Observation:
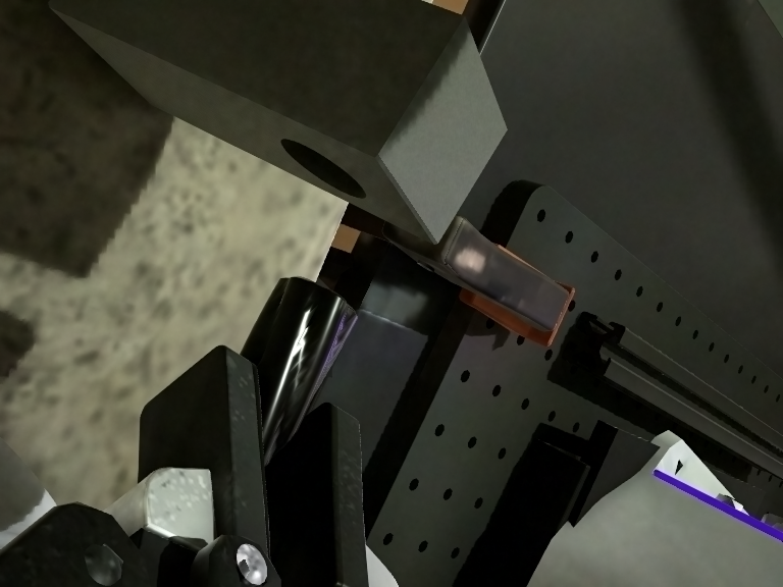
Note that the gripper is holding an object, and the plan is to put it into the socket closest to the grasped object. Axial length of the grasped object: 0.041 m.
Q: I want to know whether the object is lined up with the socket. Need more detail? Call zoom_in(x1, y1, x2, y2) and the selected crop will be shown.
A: zoom_in(110, 140, 540, 570)
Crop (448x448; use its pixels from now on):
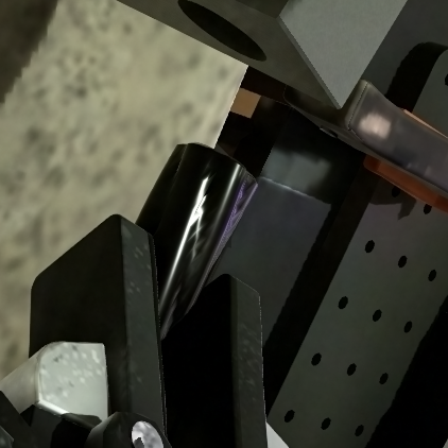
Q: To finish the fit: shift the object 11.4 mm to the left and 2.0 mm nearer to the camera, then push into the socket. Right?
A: Not yet. Tilt the object's tail end 3 degrees to the left and 10 degrees further from the camera, pivoting on its leading end. Then make that move, and slide it straight in.
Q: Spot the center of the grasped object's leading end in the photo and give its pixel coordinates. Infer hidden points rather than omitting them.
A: [219, 161]
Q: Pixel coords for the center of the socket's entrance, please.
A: [222, 31]
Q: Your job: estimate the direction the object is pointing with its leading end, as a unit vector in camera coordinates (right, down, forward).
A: [0.43, -0.85, 0.30]
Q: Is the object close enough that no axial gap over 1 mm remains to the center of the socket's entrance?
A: No
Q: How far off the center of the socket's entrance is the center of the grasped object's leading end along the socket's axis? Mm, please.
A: 19.2 mm
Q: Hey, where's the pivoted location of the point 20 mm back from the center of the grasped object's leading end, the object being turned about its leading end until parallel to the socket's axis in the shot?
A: [156, 261]
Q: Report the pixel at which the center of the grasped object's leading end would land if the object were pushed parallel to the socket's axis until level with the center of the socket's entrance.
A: [277, 68]
